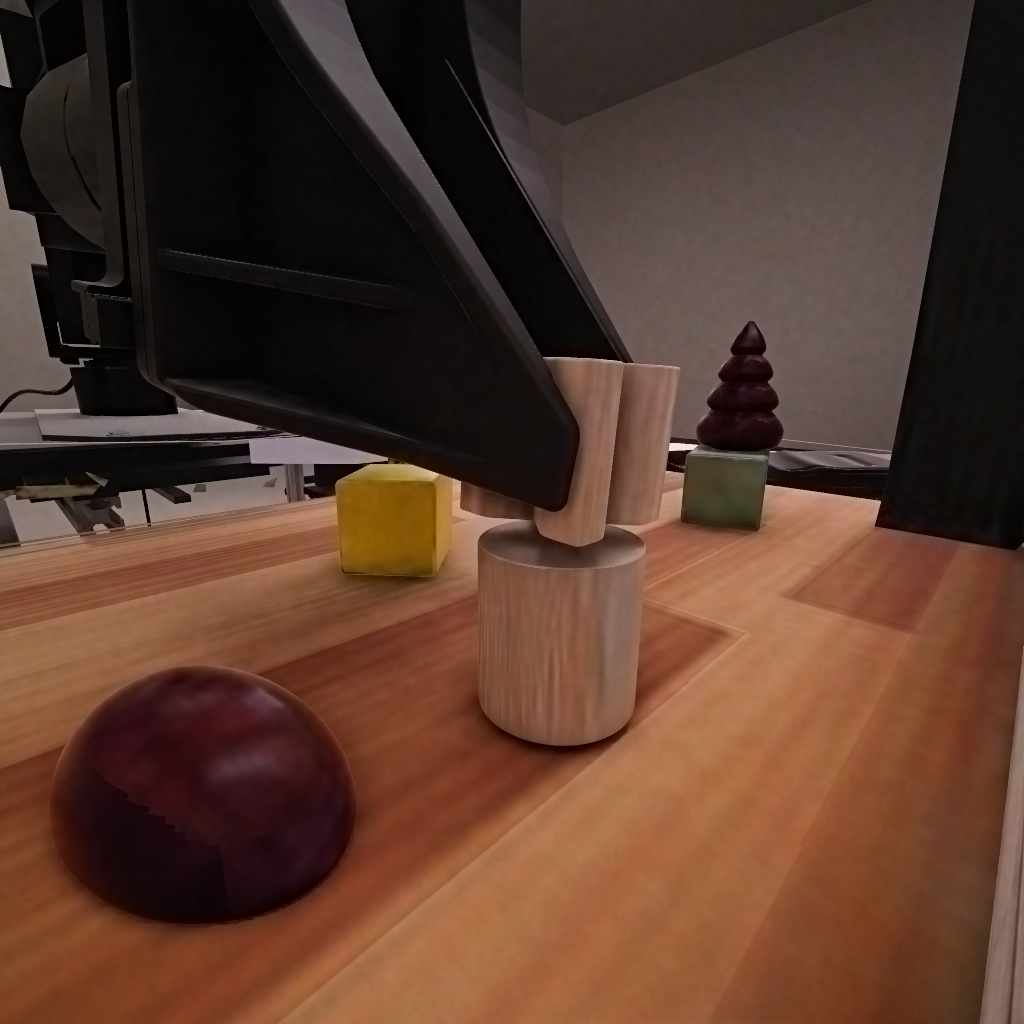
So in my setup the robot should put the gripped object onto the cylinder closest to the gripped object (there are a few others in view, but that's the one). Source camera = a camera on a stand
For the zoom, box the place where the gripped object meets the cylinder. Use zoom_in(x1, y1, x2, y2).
zoom_in(420, 300, 780, 660)
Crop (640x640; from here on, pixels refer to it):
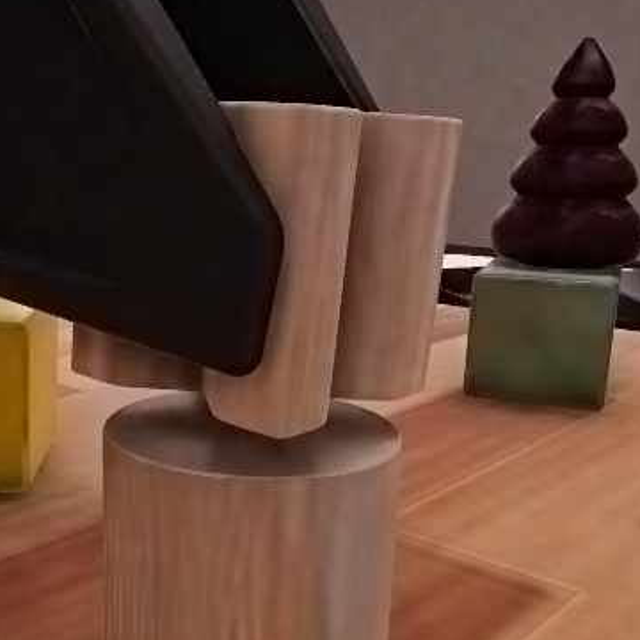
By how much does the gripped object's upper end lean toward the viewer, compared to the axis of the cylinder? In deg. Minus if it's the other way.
1
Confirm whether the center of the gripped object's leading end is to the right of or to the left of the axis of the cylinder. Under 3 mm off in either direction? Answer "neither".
neither
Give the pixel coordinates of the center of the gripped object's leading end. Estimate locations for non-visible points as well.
x=248, y=381
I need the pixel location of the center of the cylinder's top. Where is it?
x=250, y=425
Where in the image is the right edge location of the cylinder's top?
x=402, y=430
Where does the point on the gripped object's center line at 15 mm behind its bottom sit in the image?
x=263, y=221
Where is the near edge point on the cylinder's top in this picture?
x=249, y=477
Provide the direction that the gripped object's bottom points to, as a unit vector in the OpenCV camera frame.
[-0.07, 0.96, 0.26]
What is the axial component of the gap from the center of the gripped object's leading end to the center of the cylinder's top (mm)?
4.2
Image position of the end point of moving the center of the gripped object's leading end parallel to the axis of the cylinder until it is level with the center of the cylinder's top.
x=247, y=423
